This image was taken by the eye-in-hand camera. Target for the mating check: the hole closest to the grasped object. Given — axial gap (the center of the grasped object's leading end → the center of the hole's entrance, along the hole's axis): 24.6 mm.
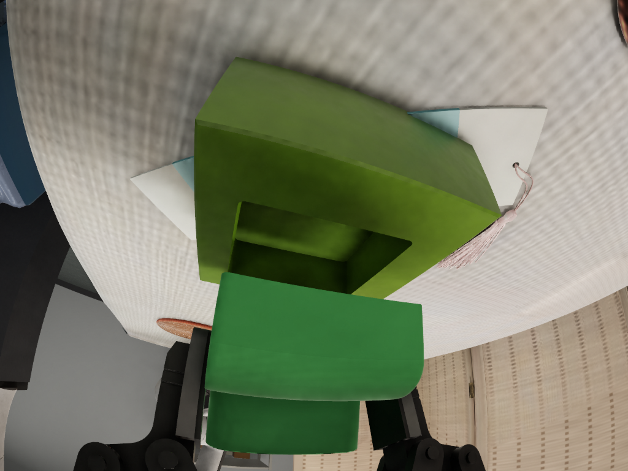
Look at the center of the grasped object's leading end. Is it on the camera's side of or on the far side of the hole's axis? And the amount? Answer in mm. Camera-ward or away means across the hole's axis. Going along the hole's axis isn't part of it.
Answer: Camera's side, 5.6 mm
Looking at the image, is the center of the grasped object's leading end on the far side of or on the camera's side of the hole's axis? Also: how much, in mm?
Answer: Camera's side, 5.6 mm
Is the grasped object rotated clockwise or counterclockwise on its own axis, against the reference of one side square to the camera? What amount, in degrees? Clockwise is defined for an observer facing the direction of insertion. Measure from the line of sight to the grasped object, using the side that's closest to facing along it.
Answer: Clockwise, 17°
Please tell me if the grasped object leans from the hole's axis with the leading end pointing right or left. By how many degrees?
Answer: Right, 1°
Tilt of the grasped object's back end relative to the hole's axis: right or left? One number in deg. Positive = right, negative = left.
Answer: -1
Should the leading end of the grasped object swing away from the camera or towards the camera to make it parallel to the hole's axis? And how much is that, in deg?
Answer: Away, 4°
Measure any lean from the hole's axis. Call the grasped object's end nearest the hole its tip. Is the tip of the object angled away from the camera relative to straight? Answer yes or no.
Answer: no
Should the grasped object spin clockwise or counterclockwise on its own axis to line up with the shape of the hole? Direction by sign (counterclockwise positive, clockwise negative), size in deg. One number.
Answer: 2
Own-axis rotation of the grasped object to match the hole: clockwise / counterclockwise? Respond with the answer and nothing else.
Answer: Counterclockwise
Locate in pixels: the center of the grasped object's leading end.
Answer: (302, 314)
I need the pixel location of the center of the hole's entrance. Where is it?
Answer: (306, 263)
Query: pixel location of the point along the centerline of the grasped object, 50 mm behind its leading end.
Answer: (292, 445)
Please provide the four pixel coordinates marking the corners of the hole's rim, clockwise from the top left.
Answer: (238, 199), (415, 242), (345, 298), (226, 277)
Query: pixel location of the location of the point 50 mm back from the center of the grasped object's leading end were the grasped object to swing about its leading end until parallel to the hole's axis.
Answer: (293, 447)
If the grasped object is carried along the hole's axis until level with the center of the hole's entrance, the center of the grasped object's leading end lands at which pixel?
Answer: (306, 257)
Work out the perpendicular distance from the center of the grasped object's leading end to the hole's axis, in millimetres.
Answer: 5.6 mm
